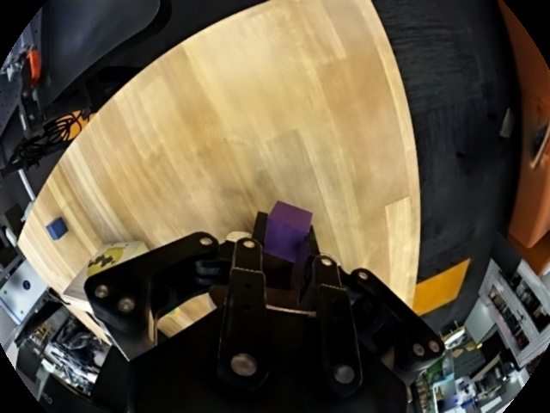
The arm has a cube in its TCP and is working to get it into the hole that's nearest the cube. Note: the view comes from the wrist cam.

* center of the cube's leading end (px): (281, 245)
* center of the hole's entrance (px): (274, 272)
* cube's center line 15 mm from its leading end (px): (287, 228)
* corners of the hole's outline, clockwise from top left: (256, 256), (293, 261), (295, 290), (251, 285)
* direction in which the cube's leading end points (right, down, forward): [-0.25, 0.84, 0.48]
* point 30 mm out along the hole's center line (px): (280, 238)
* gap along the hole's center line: 14.0 mm
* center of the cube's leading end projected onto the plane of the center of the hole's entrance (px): (278, 260)

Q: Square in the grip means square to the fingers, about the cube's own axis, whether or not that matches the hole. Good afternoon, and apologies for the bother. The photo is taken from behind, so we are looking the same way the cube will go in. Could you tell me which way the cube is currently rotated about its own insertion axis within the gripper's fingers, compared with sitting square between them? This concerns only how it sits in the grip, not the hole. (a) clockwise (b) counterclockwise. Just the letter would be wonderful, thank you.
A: a

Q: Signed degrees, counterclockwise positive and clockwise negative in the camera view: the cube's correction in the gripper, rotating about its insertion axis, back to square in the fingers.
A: 11.6°

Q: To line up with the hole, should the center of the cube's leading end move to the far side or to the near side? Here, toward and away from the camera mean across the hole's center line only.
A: near side

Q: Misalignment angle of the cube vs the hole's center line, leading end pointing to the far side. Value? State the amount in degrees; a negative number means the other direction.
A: 0.0

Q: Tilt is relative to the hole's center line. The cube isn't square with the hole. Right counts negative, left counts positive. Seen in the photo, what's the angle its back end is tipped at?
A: -7.1°

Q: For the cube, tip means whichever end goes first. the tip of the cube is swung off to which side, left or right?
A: left

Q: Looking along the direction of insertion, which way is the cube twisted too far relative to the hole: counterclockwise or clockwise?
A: clockwise

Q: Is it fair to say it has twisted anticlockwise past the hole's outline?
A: No
